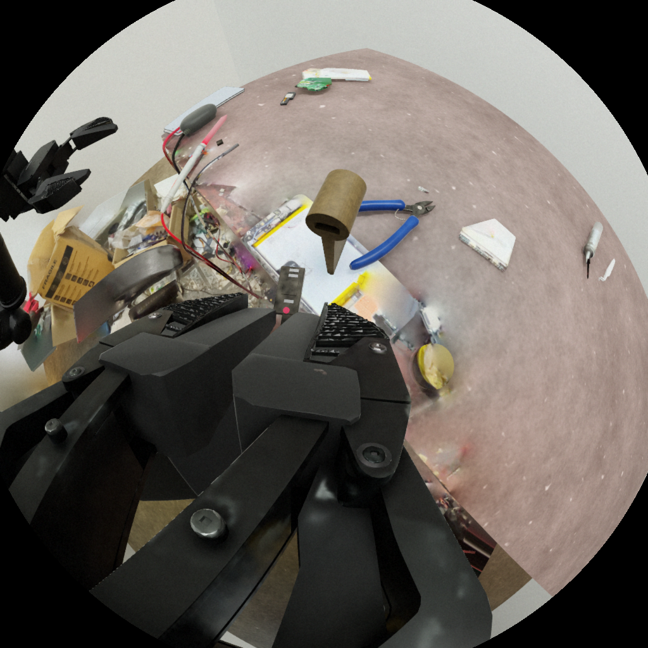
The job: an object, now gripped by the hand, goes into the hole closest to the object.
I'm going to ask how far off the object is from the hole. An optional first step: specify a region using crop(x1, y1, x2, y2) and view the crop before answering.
crop(200, 200, 370, 370)
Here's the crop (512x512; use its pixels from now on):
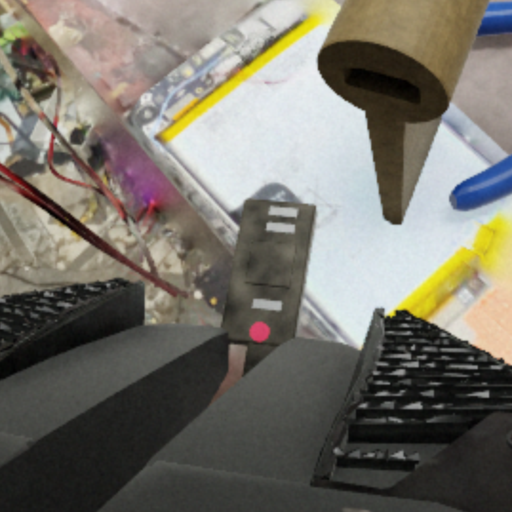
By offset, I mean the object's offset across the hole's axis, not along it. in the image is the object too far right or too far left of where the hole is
too far left
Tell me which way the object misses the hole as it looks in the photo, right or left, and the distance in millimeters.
Left, 8 millimeters
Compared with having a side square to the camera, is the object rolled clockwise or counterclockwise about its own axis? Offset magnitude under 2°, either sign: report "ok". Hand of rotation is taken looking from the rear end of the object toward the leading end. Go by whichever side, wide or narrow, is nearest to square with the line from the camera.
counterclockwise
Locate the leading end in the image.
[281, 204]
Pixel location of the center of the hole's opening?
[381, 84]
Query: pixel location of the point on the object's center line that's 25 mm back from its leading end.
[258, 339]
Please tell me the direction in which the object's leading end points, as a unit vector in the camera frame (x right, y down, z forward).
[0.13, -0.98, 0.16]
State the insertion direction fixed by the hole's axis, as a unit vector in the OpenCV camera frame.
[0.34, -0.93, 0.16]
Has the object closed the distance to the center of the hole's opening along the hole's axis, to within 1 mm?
no
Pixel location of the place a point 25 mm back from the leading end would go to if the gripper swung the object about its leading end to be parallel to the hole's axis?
[227, 332]
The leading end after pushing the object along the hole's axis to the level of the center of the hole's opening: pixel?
[343, 67]
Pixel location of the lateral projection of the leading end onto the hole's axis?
[322, 221]
